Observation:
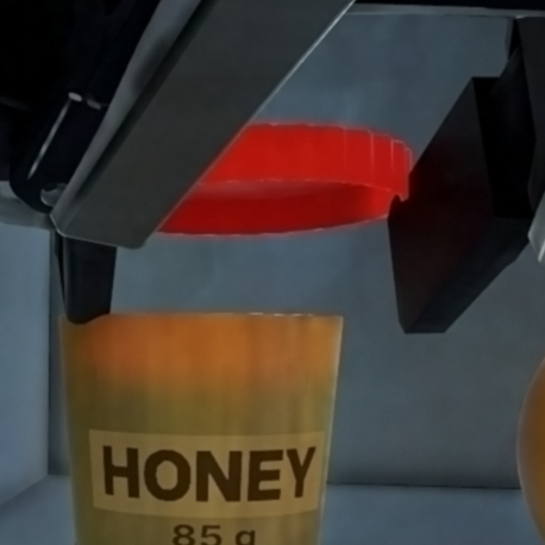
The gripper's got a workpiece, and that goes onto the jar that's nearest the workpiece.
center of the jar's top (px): (198, 315)
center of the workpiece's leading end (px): (247, 211)
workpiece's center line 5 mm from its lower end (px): (246, 180)
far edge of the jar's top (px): (201, 317)
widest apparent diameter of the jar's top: 285 px
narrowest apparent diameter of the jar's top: 6 px
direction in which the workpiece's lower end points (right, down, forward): [0.01, 1.00, -0.02]
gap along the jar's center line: 0.017 m
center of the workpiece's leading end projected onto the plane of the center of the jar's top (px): (245, 316)
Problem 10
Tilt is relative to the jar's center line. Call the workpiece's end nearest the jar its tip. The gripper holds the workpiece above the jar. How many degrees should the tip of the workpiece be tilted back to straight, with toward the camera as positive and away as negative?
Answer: -4°
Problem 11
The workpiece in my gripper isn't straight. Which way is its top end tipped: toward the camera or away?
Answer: Away from the camera.
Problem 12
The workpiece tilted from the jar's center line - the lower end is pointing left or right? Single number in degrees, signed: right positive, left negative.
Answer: 1
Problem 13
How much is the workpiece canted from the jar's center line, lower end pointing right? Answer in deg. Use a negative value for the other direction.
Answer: 1
